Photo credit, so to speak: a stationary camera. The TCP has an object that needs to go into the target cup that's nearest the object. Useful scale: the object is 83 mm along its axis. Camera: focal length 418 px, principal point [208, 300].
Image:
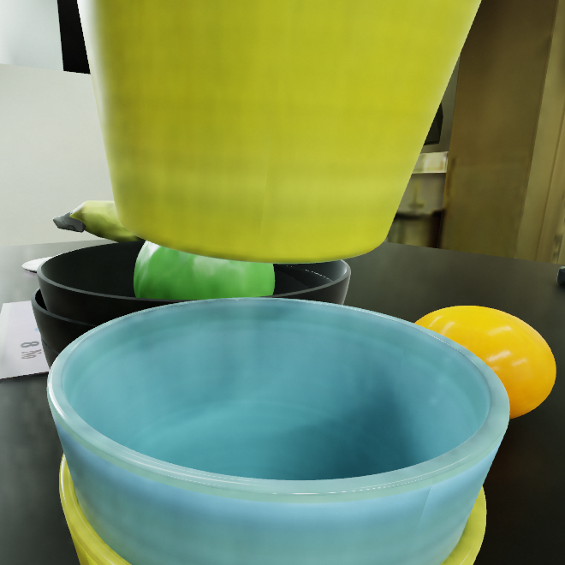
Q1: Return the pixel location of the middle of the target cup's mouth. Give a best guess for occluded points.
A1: [262, 350]

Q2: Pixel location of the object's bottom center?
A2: [248, 223]

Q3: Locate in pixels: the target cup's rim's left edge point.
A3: [78, 343]

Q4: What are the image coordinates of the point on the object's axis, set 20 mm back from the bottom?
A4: [258, 121]

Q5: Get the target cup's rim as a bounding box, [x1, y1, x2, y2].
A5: [62, 300, 489, 478]

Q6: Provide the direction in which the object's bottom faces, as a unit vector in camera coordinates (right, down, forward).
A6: [-0.05, 0.91, 0.41]

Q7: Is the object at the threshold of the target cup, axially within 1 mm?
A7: no

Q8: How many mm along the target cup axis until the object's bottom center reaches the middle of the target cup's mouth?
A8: 22.8 mm

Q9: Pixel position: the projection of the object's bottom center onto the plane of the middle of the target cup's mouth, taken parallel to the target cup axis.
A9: [246, 324]

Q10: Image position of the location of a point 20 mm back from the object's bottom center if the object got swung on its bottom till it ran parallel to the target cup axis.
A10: [250, 122]

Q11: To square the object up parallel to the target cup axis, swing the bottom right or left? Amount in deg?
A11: right, 4.6°

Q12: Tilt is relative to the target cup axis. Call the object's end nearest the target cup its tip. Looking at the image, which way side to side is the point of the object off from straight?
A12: Left

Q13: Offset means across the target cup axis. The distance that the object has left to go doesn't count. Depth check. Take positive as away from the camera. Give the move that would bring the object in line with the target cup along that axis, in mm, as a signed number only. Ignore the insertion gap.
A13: -15.2

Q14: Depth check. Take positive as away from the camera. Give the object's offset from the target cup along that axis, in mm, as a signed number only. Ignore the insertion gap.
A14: +15.2

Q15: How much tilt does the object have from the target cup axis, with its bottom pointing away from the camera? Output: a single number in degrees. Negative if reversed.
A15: 8.6

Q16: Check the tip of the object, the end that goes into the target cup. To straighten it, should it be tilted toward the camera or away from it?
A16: Toward the camera
